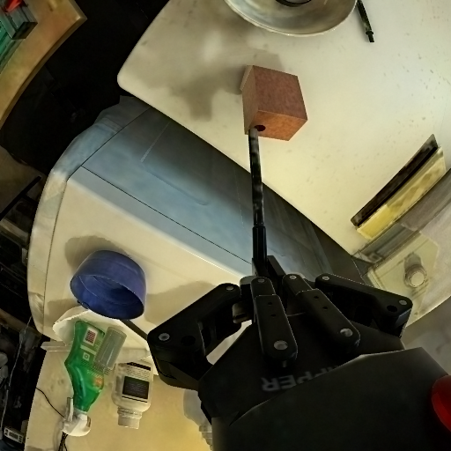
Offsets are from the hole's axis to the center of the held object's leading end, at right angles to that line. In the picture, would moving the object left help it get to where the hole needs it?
No
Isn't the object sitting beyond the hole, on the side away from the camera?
No
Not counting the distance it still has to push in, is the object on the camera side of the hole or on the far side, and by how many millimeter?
On the camera side, 4.2 mm.
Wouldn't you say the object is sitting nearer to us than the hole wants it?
Yes
